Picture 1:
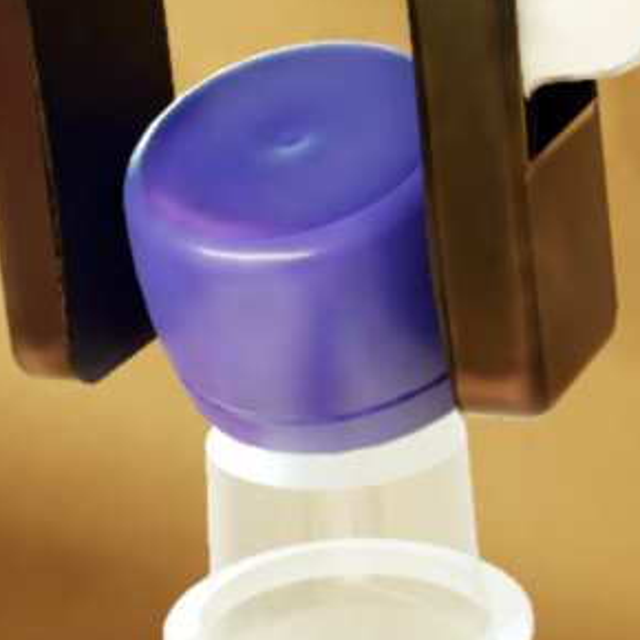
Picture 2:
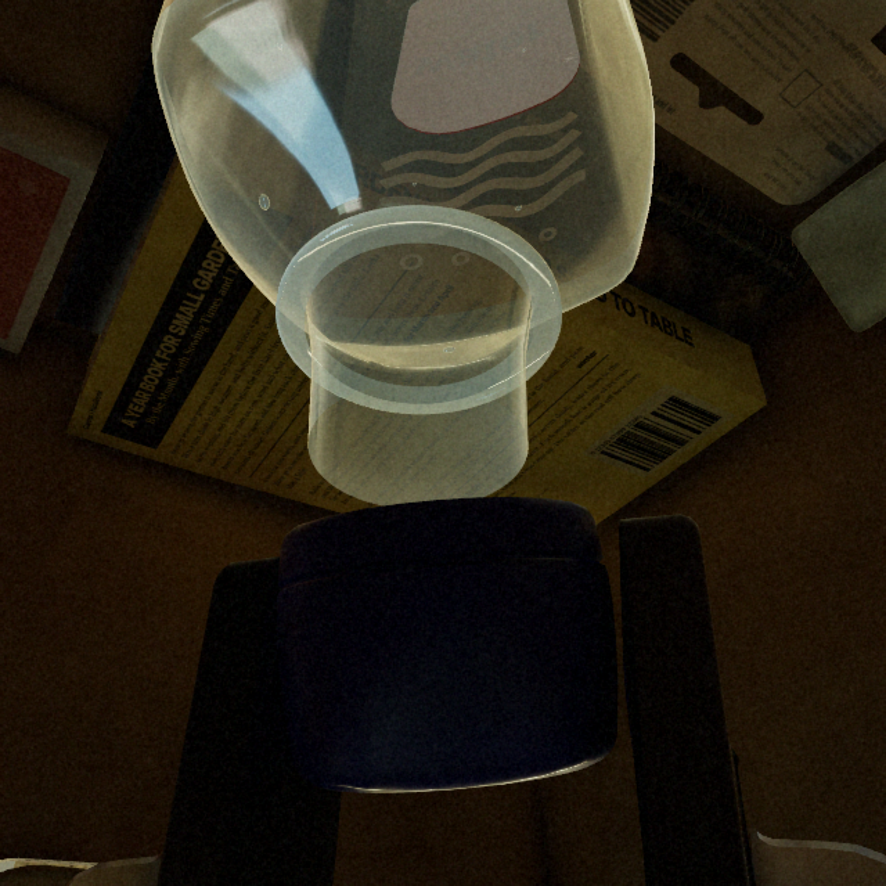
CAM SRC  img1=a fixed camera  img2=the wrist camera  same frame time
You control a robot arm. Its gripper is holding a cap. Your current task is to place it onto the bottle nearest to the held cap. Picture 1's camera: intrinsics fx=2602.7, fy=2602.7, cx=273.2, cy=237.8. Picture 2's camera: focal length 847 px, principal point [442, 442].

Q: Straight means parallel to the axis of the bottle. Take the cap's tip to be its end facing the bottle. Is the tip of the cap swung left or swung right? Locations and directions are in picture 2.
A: It's swung left.
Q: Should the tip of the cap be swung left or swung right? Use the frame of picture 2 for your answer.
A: It should be swung right.
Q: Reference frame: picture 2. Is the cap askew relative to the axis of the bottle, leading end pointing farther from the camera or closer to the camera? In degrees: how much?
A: Closer, 22°
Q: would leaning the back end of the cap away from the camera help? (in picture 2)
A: no
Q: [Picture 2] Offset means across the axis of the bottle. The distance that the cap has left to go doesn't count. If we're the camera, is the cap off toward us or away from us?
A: toward us
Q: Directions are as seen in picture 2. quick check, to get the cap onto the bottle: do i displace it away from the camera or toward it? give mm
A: away from the camera, 1 mm
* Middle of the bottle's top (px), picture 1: [336, 434]
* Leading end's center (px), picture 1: [351, 337]
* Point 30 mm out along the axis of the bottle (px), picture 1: [314, 105]
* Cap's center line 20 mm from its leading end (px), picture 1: [296, 157]
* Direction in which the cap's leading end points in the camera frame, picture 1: [0.24, 0.75, 0.61]
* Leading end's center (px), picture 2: [437, 527]
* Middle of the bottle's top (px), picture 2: [418, 452]
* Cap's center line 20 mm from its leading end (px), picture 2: [455, 743]
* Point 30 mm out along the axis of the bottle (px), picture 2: [415, 746]
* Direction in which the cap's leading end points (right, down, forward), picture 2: [-0.08, -0.97, 0.25]
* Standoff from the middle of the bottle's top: 9 mm
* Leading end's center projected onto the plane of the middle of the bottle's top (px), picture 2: [437, 449]
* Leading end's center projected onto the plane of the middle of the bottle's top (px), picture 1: [357, 436]
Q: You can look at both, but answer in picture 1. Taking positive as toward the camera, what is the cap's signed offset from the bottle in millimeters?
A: +1 mm
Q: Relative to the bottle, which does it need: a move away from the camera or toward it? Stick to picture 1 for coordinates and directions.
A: away
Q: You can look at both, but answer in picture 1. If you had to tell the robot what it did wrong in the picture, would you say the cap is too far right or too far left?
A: I'd say it's too far right.
